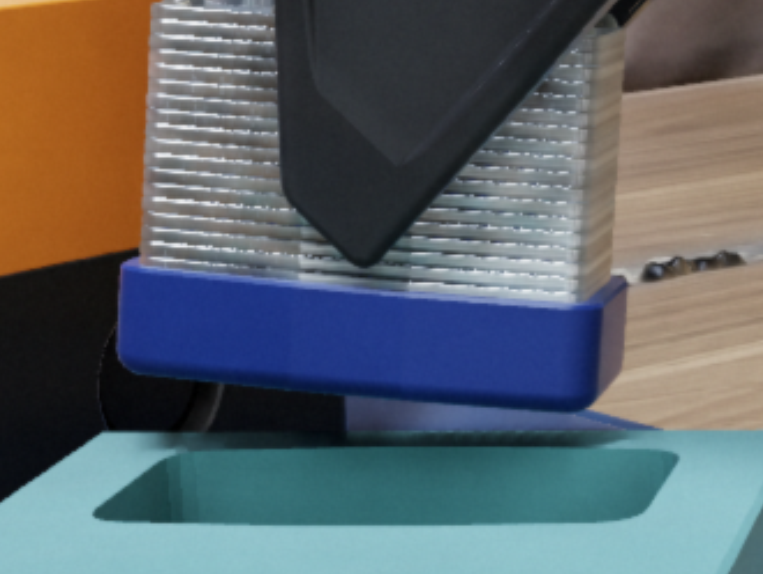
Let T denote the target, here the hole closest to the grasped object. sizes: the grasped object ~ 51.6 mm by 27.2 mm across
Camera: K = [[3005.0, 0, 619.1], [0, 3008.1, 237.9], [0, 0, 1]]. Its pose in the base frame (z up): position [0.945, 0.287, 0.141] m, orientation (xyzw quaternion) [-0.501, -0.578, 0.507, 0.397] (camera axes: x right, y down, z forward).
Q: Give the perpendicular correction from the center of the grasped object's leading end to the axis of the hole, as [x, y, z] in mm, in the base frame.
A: [23.8, 7.9, 0.0]
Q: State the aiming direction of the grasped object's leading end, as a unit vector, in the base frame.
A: [0.06, -0.10, -0.99]
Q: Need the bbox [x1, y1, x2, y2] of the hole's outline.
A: [73, 445, 688, 526]
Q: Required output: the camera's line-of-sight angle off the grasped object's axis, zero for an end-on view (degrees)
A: 80
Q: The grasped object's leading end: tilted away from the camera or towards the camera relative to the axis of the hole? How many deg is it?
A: 2° towards
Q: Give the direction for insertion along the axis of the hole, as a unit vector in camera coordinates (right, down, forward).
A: [0.05, 0.98, 0.17]
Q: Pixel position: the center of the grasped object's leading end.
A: (373, 378)
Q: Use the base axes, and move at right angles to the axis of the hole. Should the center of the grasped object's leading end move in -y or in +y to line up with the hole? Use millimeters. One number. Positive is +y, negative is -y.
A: 8
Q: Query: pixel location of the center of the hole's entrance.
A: (391, 484)
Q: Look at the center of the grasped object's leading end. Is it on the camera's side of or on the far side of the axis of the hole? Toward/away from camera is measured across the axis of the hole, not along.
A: Far side
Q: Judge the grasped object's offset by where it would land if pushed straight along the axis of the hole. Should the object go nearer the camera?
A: Yes
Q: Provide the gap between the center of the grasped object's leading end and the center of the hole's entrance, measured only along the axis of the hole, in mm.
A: 5
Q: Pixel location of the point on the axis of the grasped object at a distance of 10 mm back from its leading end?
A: (378, 286)
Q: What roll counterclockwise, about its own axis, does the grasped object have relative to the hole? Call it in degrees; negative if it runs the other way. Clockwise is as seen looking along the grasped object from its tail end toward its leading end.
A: 2
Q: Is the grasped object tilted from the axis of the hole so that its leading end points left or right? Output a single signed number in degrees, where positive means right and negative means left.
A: -7
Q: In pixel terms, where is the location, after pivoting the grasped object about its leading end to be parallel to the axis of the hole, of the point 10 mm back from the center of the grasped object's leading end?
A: (367, 287)
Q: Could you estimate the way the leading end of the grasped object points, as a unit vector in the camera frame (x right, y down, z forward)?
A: [-0.06, 0.99, 0.13]
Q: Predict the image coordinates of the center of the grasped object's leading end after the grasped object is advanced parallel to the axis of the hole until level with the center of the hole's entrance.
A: (376, 427)
